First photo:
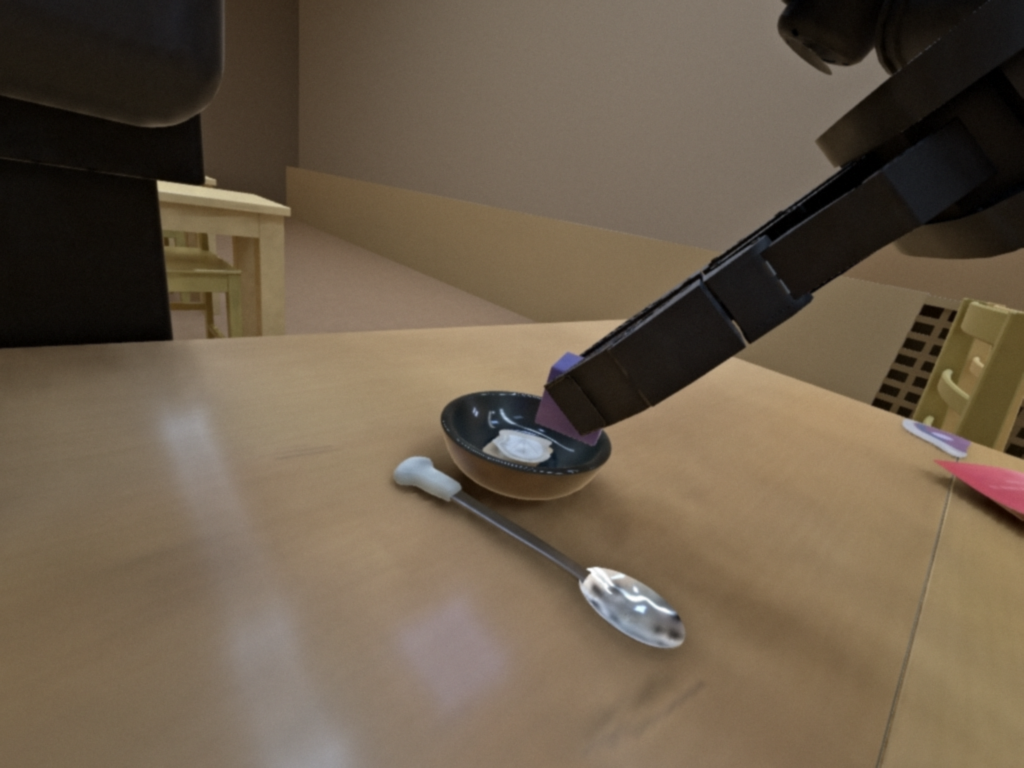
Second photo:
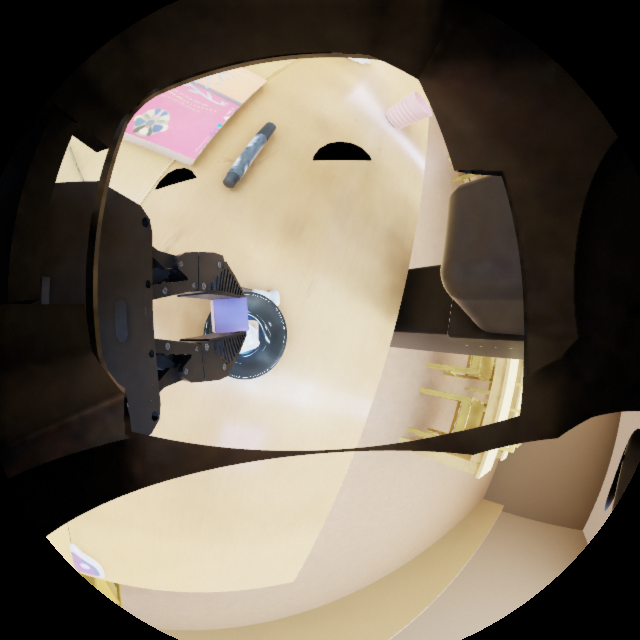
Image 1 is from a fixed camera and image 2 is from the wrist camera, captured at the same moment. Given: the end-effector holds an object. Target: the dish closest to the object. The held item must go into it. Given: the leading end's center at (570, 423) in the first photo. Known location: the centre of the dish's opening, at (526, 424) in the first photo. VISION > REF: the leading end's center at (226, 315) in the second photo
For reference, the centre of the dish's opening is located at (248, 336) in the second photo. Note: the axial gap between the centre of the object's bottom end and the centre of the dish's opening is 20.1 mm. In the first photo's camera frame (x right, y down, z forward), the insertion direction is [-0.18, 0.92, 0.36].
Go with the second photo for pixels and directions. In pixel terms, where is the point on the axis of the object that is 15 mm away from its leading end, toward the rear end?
(228, 315)
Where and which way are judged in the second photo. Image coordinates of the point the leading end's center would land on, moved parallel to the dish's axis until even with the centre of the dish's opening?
(221, 315)
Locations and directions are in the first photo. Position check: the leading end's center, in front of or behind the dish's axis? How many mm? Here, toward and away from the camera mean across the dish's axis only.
in front, 28.4 mm
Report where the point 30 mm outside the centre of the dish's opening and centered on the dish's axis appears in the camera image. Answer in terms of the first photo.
(537, 375)
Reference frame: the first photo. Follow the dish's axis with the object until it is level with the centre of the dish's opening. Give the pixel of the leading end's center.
(561, 459)
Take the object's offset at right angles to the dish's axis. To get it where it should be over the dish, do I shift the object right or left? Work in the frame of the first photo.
left
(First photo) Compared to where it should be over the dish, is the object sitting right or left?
right
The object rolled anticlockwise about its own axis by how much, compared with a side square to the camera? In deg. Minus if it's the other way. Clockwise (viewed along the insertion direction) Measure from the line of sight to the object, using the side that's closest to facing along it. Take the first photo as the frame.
-6
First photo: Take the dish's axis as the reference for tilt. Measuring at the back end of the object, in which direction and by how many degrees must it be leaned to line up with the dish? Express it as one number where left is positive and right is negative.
+4°
